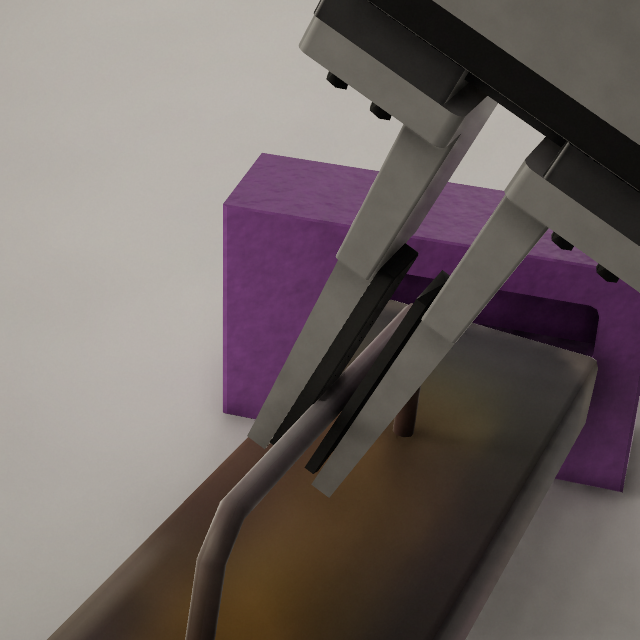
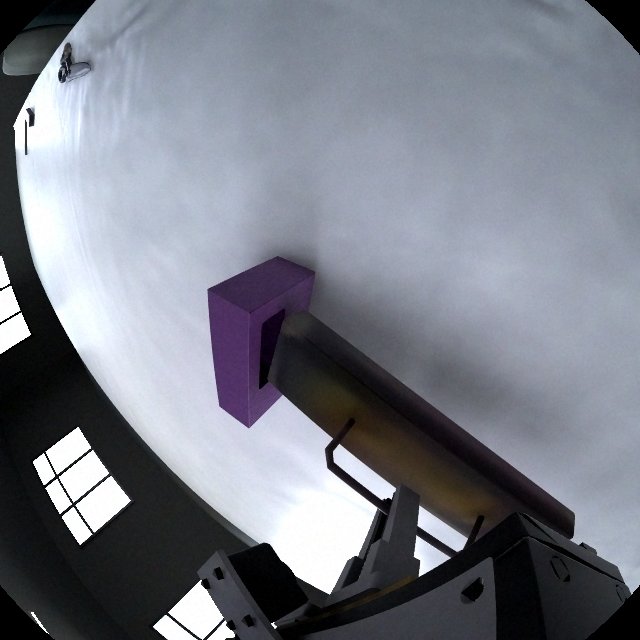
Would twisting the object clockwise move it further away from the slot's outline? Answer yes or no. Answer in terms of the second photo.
Yes

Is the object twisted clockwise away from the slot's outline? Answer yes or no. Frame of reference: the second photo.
Yes

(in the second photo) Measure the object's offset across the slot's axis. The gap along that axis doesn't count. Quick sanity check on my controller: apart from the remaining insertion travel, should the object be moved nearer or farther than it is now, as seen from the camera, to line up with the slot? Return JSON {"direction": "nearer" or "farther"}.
{"direction": "nearer"}

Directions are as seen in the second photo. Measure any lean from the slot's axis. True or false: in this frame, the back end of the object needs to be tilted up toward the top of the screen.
True

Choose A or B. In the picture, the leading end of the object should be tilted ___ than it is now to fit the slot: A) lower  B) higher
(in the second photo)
A

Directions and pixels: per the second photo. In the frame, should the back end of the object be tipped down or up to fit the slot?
up

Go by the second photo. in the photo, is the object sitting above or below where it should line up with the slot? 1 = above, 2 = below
1
